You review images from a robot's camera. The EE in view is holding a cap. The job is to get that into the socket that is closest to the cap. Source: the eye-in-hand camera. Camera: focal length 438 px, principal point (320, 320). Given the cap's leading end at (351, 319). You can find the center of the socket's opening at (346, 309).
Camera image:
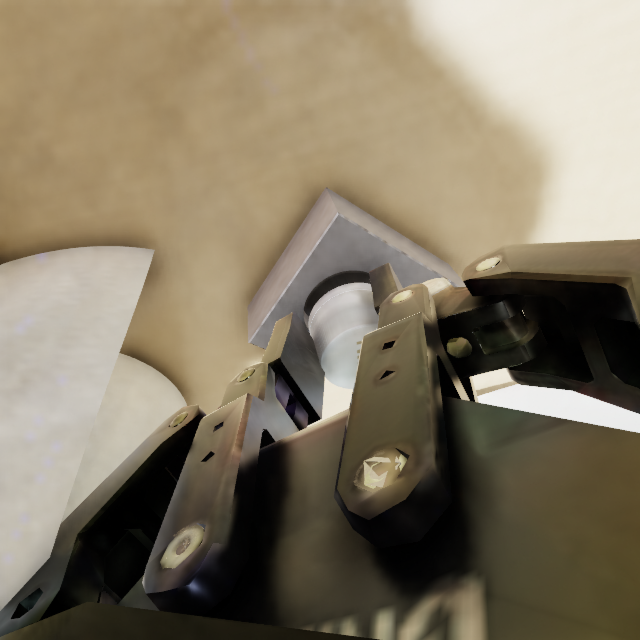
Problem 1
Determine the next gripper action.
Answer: Swing the cap's rear end 3 deg to the near side, pivoting on its leading end. Shift the cap 1.1 mm to the near side. Then slide it straight in.
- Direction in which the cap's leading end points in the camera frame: [-0.15, -0.61, 0.78]
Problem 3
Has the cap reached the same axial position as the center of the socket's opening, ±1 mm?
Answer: No
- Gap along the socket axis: 5.2 mm
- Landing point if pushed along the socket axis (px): (348, 311)
